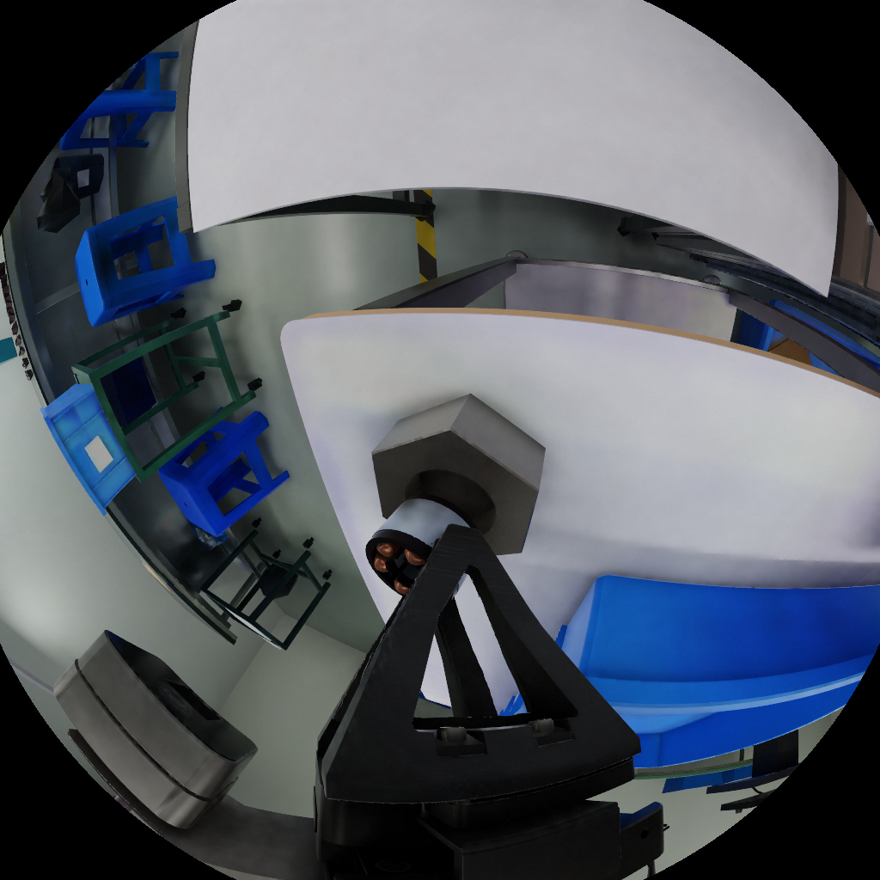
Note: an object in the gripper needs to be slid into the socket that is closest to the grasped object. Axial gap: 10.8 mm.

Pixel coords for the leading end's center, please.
(439, 530)
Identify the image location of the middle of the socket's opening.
(449, 507)
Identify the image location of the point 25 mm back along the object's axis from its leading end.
(405, 577)
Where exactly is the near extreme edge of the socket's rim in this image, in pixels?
(463, 475)
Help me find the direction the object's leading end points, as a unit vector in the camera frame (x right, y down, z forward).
[0.47, -0.47, 0.75]
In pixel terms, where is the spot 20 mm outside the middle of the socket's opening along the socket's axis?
(431, 545)
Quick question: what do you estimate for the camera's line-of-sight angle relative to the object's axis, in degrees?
53°
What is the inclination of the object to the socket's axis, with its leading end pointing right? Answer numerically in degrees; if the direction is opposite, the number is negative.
9
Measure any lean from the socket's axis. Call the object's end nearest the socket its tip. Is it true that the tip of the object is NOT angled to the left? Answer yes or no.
yes
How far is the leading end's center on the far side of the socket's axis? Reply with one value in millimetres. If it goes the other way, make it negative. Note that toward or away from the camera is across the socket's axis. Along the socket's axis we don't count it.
2
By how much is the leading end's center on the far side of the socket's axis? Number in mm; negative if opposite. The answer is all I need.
2
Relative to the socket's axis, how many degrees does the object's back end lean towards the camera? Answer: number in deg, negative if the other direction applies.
1
